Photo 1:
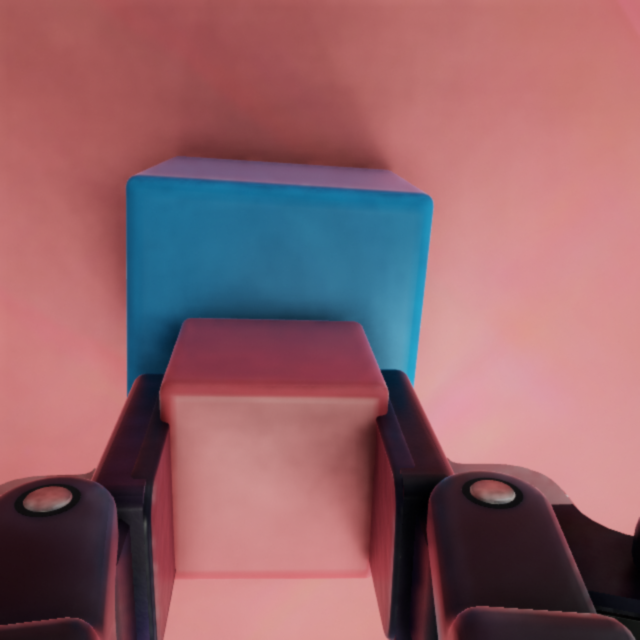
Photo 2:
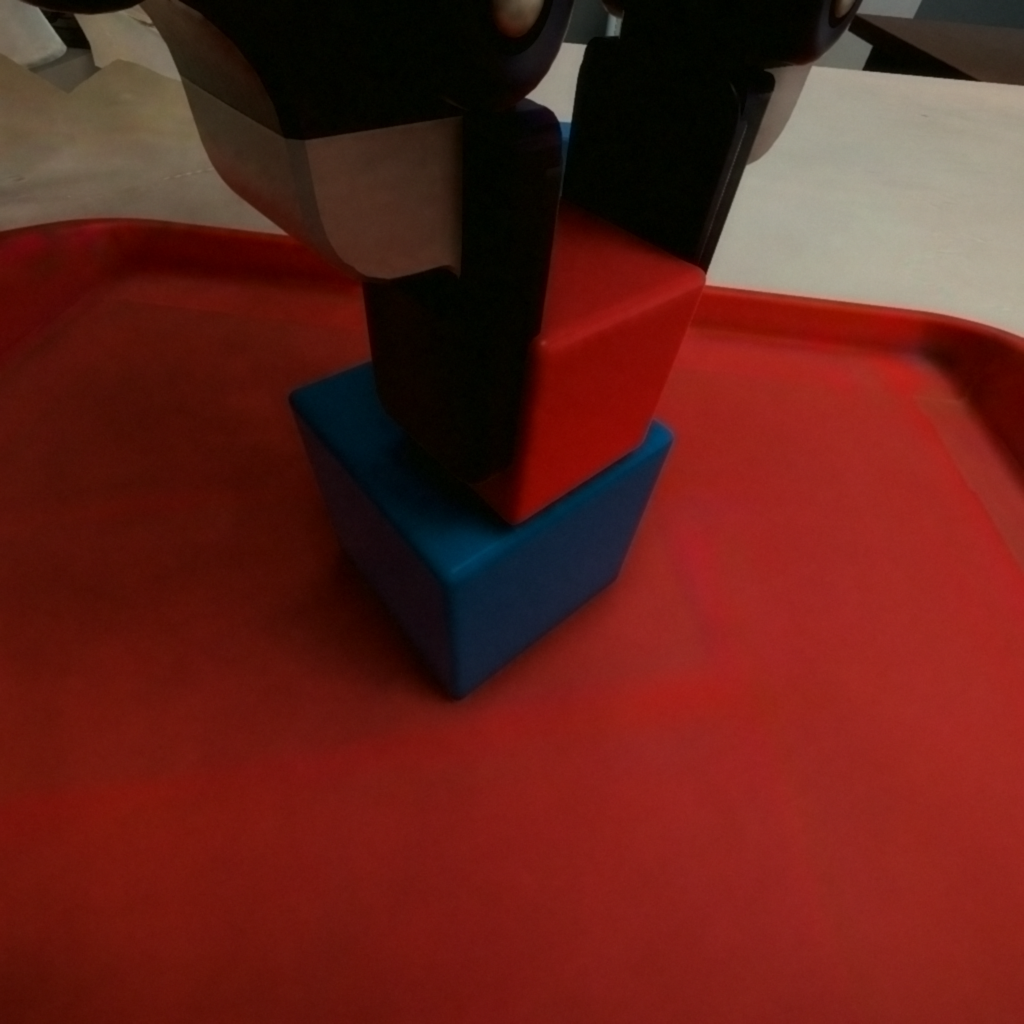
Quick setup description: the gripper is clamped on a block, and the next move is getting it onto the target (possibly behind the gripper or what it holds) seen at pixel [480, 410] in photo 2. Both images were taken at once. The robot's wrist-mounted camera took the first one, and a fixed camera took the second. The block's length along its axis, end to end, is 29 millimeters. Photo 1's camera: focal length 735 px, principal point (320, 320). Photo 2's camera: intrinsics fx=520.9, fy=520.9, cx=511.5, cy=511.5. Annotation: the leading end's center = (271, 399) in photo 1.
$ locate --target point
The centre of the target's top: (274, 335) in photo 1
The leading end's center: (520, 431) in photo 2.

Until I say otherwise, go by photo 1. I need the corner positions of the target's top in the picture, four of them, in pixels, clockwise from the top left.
(123, 176), (436, 196), (405, 475), (125, 463)

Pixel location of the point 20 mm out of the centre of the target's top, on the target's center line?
(271, 378)

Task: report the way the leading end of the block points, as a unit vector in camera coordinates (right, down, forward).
[-0.07, -0.30, 0.95]

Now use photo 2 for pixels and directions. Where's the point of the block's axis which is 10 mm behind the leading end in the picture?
(527, 381)

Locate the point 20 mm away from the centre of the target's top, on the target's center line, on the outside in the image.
(481, 303)

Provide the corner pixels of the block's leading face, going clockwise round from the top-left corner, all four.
(393, 417), (525, 358), (644, 446), (511, 532)

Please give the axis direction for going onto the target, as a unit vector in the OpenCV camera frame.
[-0.06, 0.63, 0.78]

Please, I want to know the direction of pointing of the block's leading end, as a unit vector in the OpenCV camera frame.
[-0.09, 0.63, 0.77]

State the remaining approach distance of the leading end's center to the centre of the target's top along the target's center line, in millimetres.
2.6 mm

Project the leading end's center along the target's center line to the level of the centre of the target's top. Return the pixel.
(518, 443)

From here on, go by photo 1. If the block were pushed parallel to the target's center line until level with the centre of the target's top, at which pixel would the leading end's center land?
(271, 393)

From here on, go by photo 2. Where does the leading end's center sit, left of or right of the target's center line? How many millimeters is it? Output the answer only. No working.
6.9 mm right

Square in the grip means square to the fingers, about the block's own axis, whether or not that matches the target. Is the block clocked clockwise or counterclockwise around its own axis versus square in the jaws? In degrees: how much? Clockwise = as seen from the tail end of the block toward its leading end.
1 deg clockwise

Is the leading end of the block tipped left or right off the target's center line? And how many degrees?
2 deg left

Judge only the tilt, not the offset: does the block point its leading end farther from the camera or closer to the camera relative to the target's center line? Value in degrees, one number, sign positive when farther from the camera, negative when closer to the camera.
0

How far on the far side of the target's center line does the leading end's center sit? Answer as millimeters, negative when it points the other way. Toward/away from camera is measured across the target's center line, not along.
-7.8

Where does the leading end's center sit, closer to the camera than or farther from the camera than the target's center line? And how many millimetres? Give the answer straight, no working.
7.8 mm closer

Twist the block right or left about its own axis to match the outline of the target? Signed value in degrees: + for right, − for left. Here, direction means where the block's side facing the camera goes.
-1
